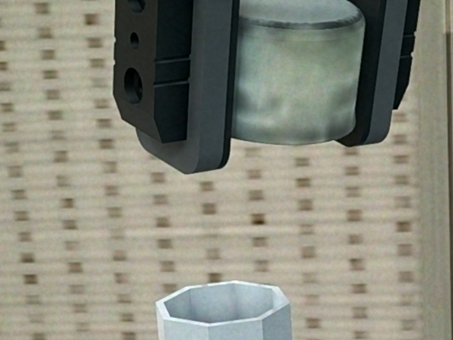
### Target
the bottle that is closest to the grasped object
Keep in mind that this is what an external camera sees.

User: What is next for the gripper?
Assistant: Swing the grasped object's upper end 8.4° to the left and 7.4° away from the viewer, pivoting on its leading end. Move the grasped object 11.3 mm to the left and 3.1 mm toward the viewer. Then guide it straight on.
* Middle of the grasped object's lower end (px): (269, 115)
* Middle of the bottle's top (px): (222, 302)
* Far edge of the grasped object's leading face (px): (267, 88)
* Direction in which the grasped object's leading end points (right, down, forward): [-0.10, 0.89, 0.44]
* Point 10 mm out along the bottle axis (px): (218, 252)
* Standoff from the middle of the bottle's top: 35.2 mm
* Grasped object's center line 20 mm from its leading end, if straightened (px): (262, 7)
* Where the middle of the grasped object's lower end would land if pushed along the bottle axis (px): (280, 293)
